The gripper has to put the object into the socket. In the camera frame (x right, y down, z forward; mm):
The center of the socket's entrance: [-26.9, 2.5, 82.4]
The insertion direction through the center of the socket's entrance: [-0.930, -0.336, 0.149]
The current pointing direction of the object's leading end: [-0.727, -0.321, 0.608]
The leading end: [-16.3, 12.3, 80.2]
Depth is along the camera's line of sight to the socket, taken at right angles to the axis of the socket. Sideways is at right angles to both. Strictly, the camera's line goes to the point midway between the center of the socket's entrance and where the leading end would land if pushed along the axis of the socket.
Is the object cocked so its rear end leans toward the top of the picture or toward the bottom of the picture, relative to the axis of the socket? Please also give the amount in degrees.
8° down
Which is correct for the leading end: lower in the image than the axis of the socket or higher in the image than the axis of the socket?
lower
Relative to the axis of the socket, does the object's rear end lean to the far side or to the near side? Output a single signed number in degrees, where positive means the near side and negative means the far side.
+28
